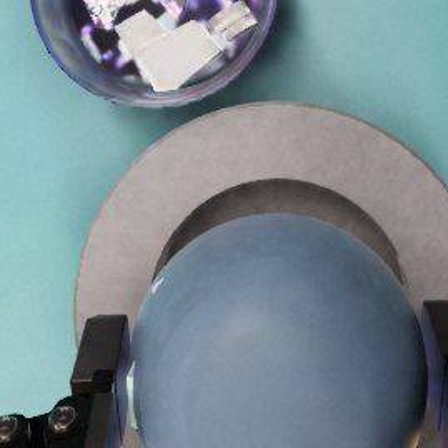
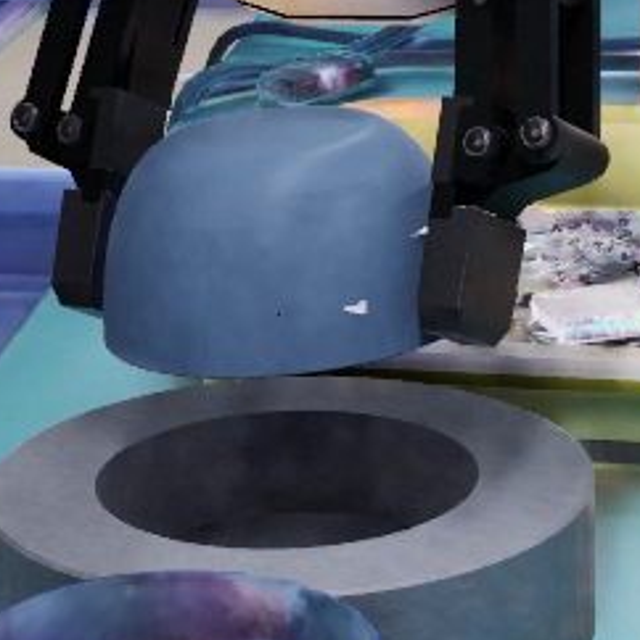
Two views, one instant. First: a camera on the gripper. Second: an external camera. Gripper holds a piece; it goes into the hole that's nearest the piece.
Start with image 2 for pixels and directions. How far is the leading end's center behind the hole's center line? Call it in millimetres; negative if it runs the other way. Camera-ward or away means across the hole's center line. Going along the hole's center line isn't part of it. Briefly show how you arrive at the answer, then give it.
Image 2: leading end at (291, 320), hole at (286, 476)
Image 1: leading end at (276, 360), hole at (278, 311)
Let g be the gap along the axis, d the offset away from image 2's camera, and s the offset to the right in image 2
s ≈ 1.8 mm
In image 2 it looks 25.6 mm out along the axis: 0.93 g + 0.36 d = 25.6
In image 1 it looks 0.9 mm across the axis (right is positive): 0.66 d - 0.75 s = 0.9
Solving: g = 26.2 mm, d = 3.4 mm
=> 3.4
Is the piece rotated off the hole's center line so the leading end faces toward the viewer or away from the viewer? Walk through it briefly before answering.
Leading end at (291, 320)
30 mm back along its center line: (272, 143)
If it were straight, that would be at (284, 144)
The difference has a component of 1.8 px away from the viewer
At about 1.66 px/mm, that's 1.8 / 1.66 = 1.1 mm
Its back end leans asin(1.1 / 30) = 2° that way, so its leading end points toward the viewer
=> Toward
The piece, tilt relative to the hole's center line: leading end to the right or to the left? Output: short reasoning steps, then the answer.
Leading end at (291, 320)
30 mm back along its center line: (272, 143)
If it were straight, that would be at (284, 144)
The difference has a component of 11.7 px to the left
At about 6.2 px/mm, that's 11.7 / 6.2 = 1.9 mm
Its back end leans asin(1.9 / 30) = 4° that way, so its leading end points to the right
=> Right
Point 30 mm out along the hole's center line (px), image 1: (273, 347)
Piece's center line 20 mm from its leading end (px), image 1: (280, 393)
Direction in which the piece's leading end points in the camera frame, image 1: [-0.01, 0.07, 1.00]
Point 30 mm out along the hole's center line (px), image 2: (279, 305)
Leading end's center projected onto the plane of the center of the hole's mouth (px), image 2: (297, 468)
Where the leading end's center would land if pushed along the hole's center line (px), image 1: (280, 327)
